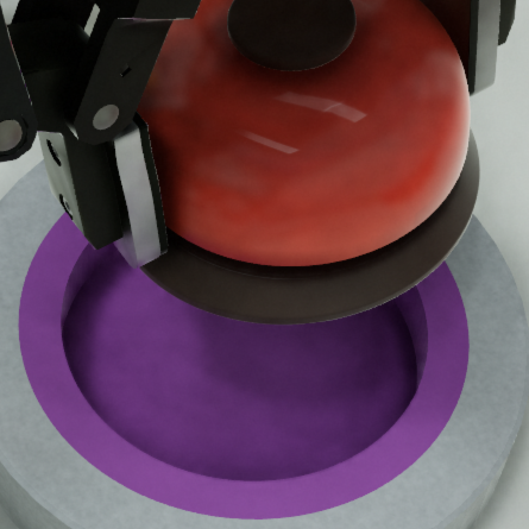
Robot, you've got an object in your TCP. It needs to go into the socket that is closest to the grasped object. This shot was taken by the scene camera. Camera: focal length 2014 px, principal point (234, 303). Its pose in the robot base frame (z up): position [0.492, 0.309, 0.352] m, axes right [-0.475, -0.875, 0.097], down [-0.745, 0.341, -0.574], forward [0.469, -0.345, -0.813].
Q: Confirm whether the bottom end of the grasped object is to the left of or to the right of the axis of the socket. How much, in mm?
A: right, 3.8 mm
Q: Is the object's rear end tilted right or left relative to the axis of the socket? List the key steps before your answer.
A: Lower end at (292, 179)
30 mm back along its center line: (289, 73)
If it were straight, that would be at (312, 75)
The difference has a component of 22.8 px left
At about 5.55 px/mm, that's 22.8 / 5.55 = 4.1 mm
Its rear end leans asin(4.1 / 30) = 8° that way, so its lower end points right
So: left
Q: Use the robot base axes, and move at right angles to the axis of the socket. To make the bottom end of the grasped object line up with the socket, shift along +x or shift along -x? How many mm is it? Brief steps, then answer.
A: Move right ≈ -3.8 mm, along [-0.61, -0.79, 0.00]
Move to the far side ≈ -15.5 mm, along [0.79, -0.61, 0.00]
x: -3.8 × -0.61 + -15.5 × 0.79 = -9.9 mm
So: -x, 9.9 mm
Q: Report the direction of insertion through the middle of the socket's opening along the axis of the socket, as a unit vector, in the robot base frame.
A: [0.00, 0.00, -1.00]
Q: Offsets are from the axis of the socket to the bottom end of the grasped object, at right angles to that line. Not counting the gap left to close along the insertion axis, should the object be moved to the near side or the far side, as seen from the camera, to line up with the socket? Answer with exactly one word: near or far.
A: near
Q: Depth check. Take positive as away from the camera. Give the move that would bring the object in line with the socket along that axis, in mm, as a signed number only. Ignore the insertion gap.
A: -15.5
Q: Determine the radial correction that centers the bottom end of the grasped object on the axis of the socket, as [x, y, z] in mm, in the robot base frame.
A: [-10.1, 12.4, 0.0]
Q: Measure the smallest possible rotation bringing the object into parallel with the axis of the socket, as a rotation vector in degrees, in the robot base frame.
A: [7, -4, 0]
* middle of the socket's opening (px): (245, 323)
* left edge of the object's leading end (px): (109, 161)
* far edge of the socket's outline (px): (272, 182)
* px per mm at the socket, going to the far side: 4.1
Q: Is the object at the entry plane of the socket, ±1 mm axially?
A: no
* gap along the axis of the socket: 28.1 mm
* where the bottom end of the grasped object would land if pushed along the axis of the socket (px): (275, 265)
